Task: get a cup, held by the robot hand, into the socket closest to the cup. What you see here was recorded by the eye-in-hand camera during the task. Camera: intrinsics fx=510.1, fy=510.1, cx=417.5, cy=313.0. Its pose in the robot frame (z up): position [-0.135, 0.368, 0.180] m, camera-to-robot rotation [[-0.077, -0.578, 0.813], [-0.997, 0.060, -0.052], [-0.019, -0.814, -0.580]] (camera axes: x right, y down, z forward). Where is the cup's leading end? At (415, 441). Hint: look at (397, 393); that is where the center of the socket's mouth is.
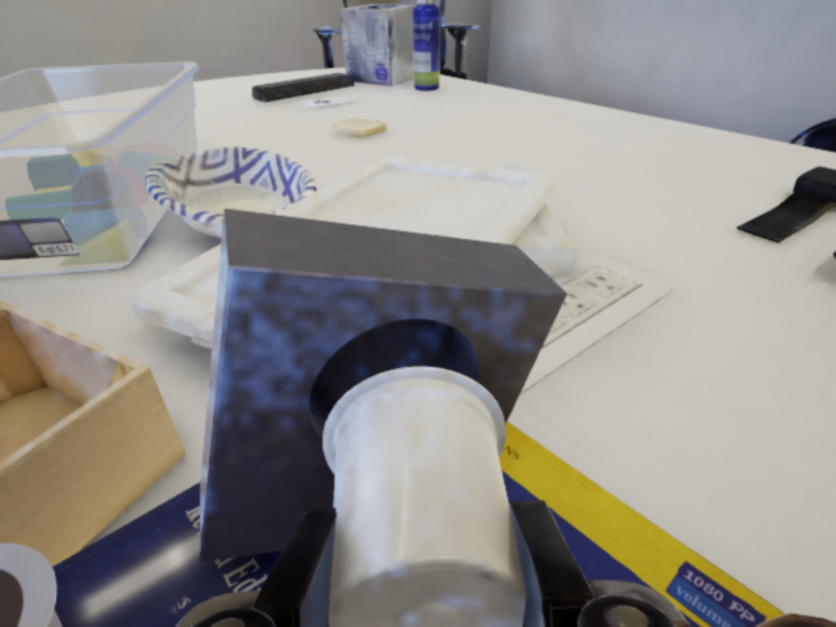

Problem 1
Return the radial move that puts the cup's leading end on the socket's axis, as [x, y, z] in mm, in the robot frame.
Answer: [0.0, 0.0, 3.6]

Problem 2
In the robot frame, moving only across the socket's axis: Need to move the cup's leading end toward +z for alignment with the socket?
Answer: Yes

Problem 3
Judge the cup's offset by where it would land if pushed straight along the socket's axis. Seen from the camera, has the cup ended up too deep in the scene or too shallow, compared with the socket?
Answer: Too deep

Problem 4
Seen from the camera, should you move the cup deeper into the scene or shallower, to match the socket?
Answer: Shallower

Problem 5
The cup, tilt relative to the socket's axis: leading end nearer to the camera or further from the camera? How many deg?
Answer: Further, 9°

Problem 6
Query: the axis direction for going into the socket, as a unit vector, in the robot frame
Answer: [0.97, 0.25, 0.00]

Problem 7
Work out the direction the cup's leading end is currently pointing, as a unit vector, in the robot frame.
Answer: [1.00, -0.01, -0.09]
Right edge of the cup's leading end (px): (504, 416)
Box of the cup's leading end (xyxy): [323, 366, 505, 502]
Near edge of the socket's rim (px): (370, 328)
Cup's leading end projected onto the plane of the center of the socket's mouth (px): (398, 402)
